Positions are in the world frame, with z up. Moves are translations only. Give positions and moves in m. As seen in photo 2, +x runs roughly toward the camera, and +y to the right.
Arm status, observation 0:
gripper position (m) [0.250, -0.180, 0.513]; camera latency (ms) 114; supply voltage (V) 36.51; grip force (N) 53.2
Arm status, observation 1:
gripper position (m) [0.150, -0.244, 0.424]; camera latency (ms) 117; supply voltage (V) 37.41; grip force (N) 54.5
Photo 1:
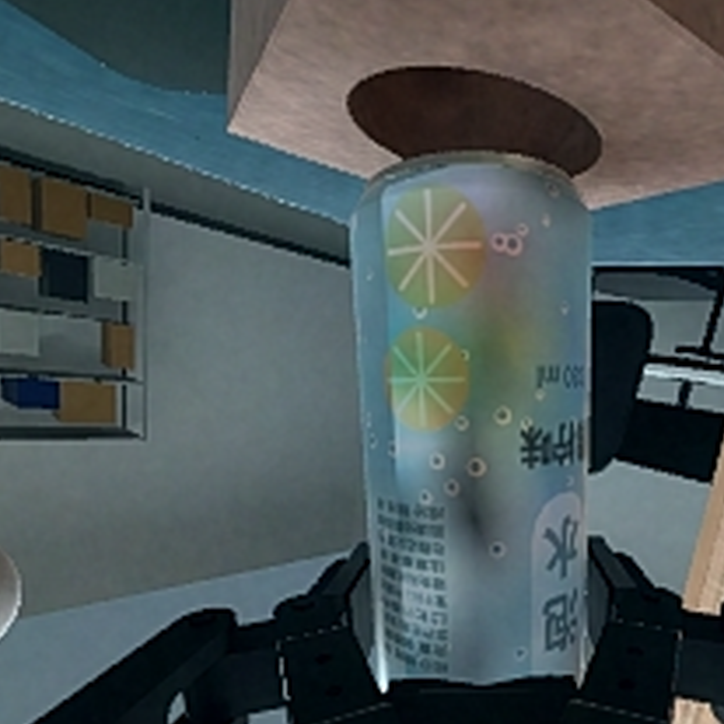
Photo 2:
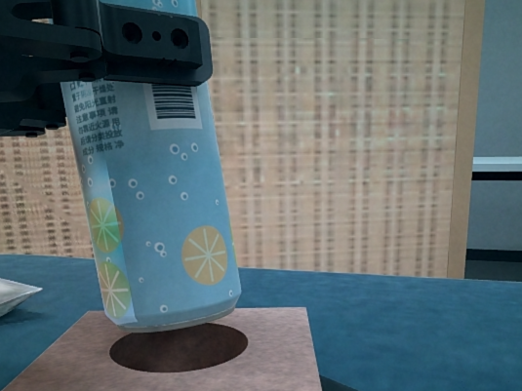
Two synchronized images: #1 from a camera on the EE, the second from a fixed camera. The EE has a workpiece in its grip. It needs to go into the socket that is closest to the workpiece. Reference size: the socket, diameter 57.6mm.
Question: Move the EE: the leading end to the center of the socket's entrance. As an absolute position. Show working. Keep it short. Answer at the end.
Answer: Now at [0.150, -0.244, 0.424]
Move by [0.000, 0.000, -0.012]
x: 0.150 + 0.000 = 0.150
y: -0.244 + 0.000 = -0.244
z: 0.424 - 0.012 = 0.412
=> [0.150, -0.244, 0.412]

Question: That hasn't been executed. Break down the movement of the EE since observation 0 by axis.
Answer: [-0.100, -0.064, -0.089]
